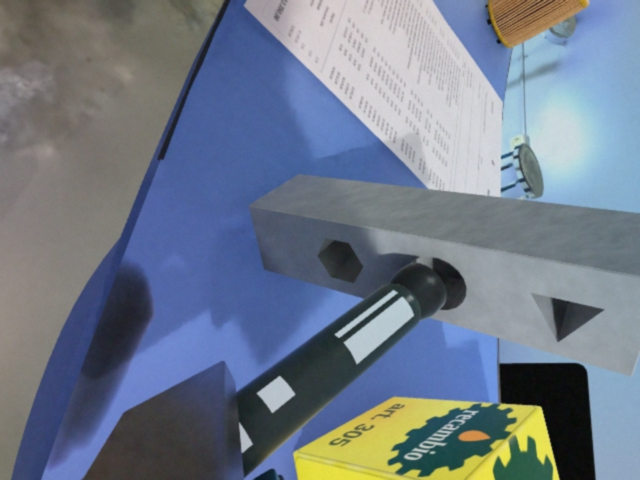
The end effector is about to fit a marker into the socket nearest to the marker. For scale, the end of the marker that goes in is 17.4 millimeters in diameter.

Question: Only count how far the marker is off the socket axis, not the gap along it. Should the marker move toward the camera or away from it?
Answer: away
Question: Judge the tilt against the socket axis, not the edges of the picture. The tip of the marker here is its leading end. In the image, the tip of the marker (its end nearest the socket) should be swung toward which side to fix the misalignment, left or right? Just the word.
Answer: left
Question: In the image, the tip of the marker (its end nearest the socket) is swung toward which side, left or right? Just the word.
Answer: right
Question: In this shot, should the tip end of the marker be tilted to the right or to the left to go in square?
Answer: It should be tilted to the left.
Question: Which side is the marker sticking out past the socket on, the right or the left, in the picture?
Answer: left
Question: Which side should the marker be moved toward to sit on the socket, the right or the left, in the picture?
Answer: right
